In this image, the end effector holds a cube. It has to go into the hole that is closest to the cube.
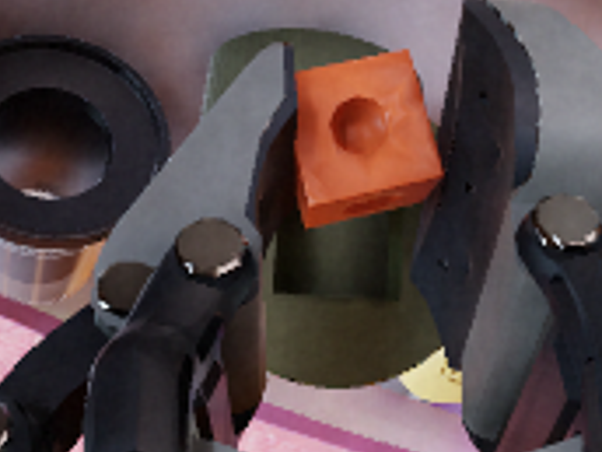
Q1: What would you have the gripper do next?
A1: Swing the cube's tail end 6 degrees right and 2 degrees down in the image, pivoting on its leading end. Roll it 17 degrees clockwise, as seen from its tail end. Shift the cube 0.0021 m right and 0.0101 m down in the image. Then slide it straight in.
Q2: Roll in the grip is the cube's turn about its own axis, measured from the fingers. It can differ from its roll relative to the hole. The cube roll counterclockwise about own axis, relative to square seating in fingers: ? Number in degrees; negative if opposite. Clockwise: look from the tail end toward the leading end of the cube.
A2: 15
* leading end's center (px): (349, 157)
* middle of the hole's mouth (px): (340, 233)
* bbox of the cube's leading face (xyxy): [277, 88, 423, 229]
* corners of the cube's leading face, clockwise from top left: (277, 113), (392, 88), (423, 201), (304, 229)
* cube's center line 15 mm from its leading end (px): (358, 133)
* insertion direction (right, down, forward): [-0.20, 0.31, 0.93]
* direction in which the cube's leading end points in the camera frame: [-0.10, 0.35, 0.93]
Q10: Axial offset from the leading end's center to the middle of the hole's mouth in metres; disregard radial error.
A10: Can't tell exactly when looking along the axis: about 0.0060 to 0.0240 m. A look from the side would settle it.
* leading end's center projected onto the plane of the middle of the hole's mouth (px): (329, 178)
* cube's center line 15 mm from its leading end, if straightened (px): (368, 138)
